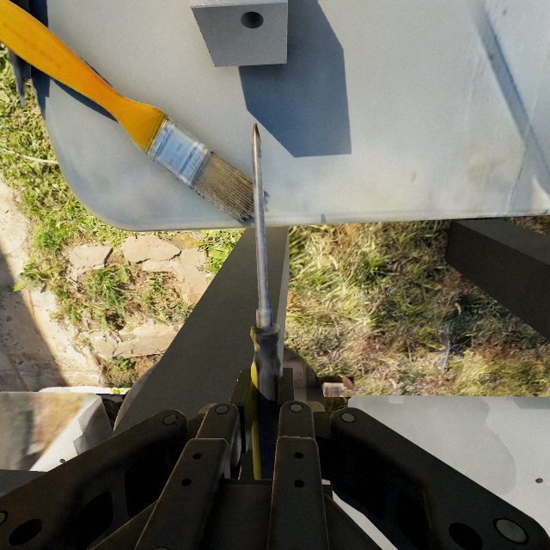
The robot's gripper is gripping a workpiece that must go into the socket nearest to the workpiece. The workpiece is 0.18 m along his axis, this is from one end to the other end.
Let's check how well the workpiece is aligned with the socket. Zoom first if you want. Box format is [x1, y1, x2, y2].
[140, 0, 410, 270]
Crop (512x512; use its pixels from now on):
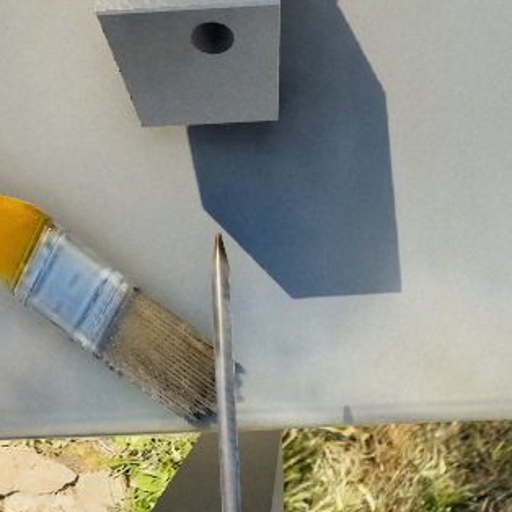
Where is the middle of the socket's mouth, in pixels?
(212, 38)
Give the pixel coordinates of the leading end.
(218, 233)
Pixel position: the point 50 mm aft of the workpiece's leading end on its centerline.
(227, 451)
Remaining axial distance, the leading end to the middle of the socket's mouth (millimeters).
36.5 mm
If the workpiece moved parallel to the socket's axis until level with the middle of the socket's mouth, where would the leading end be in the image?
(211, 57)
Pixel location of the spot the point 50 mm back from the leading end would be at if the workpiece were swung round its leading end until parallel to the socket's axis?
(227, 452)
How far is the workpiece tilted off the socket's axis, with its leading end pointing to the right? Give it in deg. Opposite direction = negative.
0.1
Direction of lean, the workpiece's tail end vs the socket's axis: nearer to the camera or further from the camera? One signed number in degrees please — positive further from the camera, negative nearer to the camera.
1.0
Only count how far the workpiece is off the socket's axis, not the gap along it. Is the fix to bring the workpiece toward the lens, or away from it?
Toward the lens, 5.6 mm.
